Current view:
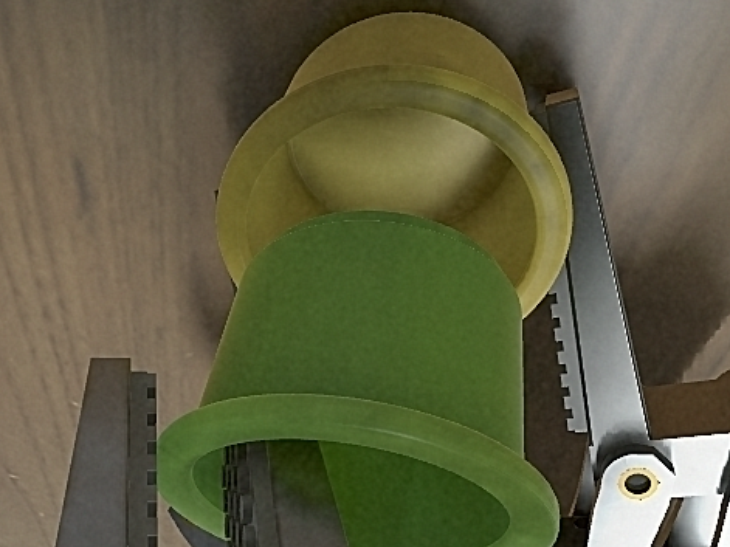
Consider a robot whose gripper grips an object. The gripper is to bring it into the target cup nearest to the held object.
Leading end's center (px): (377, 296)
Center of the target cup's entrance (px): (384, 244)
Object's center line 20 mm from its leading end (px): (358, 417)
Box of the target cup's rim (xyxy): [243, 109, 536, 347]
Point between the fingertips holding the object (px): (191, 440)
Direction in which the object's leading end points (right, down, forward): [0.21, -0.88, 0.44]

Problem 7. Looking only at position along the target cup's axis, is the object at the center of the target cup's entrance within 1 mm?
No
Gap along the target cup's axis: 14.7 mm

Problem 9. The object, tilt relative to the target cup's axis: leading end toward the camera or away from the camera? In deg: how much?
12.8° toward

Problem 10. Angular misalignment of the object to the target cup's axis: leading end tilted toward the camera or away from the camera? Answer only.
Toward

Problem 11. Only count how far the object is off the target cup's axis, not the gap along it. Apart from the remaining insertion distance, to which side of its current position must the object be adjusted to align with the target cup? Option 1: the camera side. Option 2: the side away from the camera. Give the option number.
2

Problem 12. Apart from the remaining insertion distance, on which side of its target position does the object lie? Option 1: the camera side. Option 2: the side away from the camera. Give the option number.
1

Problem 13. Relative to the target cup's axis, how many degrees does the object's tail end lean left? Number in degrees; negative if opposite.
1.0

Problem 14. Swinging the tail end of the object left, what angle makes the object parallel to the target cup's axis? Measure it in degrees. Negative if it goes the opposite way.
-1.0
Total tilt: 12.9°
